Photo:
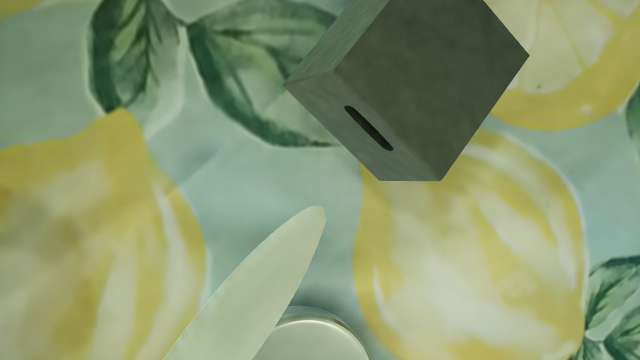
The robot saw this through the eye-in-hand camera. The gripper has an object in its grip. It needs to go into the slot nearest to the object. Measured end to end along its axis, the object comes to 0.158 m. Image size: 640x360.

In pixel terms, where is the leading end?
(321, 207)

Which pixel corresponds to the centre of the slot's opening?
(368, 128)

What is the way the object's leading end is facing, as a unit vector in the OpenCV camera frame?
[0.53, -0.69, 0.48]

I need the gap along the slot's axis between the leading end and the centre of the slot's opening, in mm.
19.5 mm

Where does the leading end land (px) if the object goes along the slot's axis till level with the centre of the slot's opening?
(380, 129)

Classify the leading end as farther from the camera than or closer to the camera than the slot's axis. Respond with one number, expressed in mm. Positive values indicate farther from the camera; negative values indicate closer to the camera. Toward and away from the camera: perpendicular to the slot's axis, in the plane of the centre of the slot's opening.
-3.0

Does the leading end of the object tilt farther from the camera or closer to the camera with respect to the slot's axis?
farther

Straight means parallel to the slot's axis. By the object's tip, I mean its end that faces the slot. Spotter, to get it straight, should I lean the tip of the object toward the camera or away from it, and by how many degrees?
Toward the camera, 12.5°

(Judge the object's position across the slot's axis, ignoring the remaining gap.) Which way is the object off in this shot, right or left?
It's off to the right.

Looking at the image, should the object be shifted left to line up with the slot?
Yes

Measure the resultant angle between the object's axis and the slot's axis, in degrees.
12.5°
